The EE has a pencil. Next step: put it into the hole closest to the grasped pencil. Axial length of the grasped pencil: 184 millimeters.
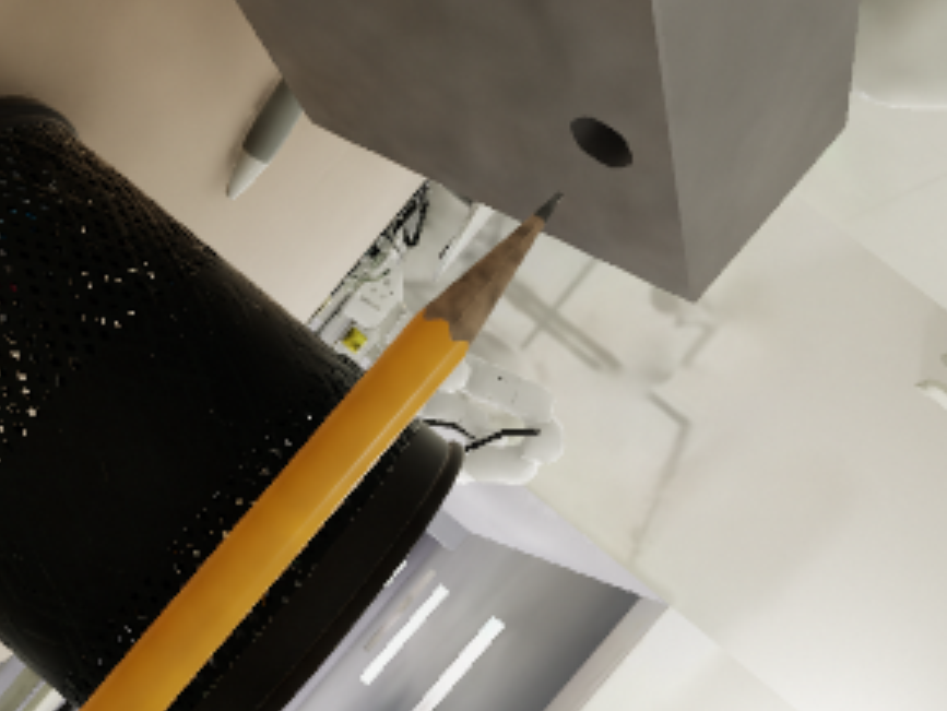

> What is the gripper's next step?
Move the pencil 2.7 mm toward the camera. Then guide it straight in.
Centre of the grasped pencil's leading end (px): (560, 193)
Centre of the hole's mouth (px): (600, 142)
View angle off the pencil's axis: 66.9°
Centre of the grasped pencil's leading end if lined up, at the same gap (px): (566, 184)
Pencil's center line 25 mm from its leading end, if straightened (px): (413, 368)
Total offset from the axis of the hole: 2.7 mm
